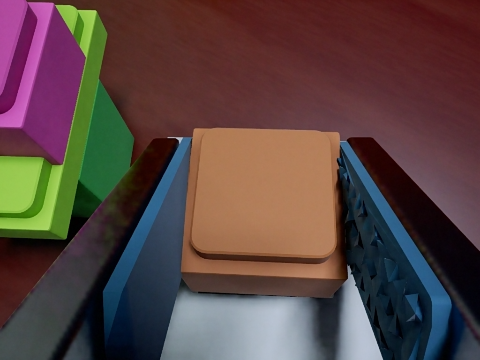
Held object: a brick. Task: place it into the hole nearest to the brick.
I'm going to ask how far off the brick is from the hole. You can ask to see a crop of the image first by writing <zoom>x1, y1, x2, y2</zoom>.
<zoom>100, 70, 390, 360</zoom>
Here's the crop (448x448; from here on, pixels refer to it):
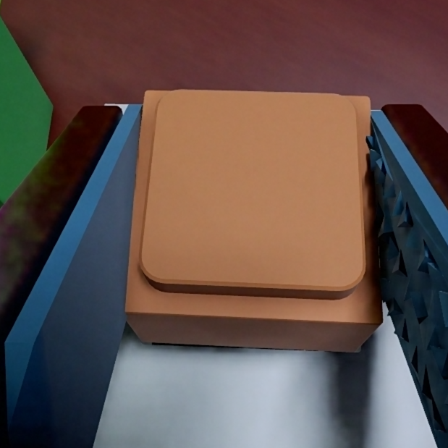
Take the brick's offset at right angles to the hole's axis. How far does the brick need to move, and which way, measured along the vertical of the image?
2.2 mm toward the top
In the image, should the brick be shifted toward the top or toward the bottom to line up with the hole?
Toward the top
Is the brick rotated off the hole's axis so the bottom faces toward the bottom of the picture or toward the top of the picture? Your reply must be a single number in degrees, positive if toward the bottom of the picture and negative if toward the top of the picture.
+4
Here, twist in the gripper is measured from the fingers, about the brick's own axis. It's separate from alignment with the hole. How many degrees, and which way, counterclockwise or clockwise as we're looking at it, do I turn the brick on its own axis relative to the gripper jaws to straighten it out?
2 degrees counterclockwise
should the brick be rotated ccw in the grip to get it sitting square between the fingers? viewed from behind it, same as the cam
yes
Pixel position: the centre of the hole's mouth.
(252, 241)
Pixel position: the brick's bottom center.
(250, 244)
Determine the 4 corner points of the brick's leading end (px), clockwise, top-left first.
(159, 151), (349, 157), (357, 352), (139, 342)
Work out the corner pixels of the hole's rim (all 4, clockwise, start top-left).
(156, 143), (352, 148), (361, 352), (140, 344)
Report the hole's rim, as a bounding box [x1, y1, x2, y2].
[140, 143, 361, 352]
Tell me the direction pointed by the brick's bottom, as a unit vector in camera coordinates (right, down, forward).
[0.03, 0.43, 0.90]
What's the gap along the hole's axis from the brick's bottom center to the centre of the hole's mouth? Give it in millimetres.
Can't tell exactly from nearly end-on: about 4 to 15 mm. A side view would help.
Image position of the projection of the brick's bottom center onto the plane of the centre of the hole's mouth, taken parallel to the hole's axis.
(249, 254)
